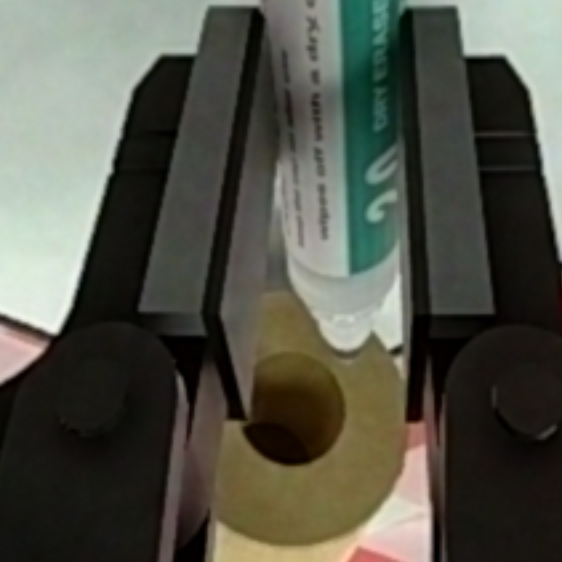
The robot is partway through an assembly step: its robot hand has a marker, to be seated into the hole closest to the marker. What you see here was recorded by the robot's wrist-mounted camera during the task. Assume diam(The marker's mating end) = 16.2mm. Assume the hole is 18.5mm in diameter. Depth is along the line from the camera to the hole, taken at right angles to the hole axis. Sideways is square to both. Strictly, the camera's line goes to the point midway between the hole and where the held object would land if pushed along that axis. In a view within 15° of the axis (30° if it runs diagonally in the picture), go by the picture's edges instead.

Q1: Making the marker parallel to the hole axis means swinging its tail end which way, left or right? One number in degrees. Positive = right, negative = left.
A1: 14
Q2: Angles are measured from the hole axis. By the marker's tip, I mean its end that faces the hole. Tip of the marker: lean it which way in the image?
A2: Left
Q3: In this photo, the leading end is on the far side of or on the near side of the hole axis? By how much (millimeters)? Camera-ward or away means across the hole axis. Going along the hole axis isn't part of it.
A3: 6.5 mm to the far side
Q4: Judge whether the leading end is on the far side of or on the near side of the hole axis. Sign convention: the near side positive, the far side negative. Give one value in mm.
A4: -6.5
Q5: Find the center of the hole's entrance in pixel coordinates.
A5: (291, 406)
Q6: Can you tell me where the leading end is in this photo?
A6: (347, 358)
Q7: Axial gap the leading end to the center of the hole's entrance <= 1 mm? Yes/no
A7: No
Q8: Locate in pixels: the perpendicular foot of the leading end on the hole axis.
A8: (303, 379)
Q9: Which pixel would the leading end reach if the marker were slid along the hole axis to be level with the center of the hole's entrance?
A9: (335, 386)
